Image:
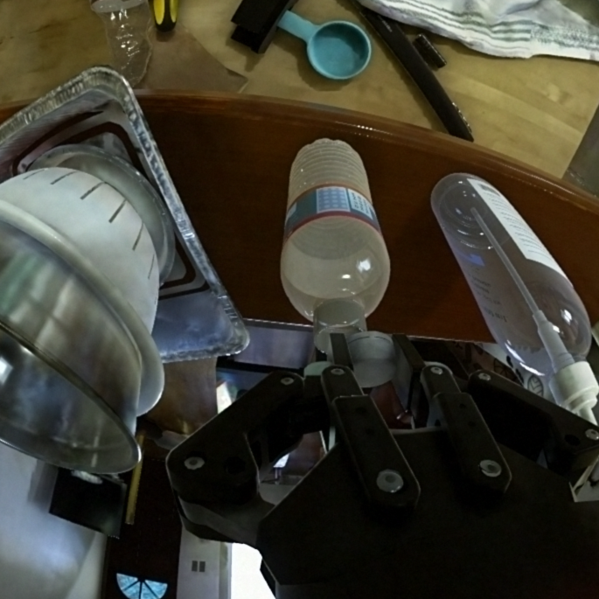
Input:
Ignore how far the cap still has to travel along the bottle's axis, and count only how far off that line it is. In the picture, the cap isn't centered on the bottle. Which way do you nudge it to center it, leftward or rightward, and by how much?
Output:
Leftward, 11.8 mm
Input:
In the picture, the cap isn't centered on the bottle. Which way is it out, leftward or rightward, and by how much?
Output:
Rightward, 11.8 mm
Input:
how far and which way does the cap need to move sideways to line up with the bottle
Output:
11.8 mm left
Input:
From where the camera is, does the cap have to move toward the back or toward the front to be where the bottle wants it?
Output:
front
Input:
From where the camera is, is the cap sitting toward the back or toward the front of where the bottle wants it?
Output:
back
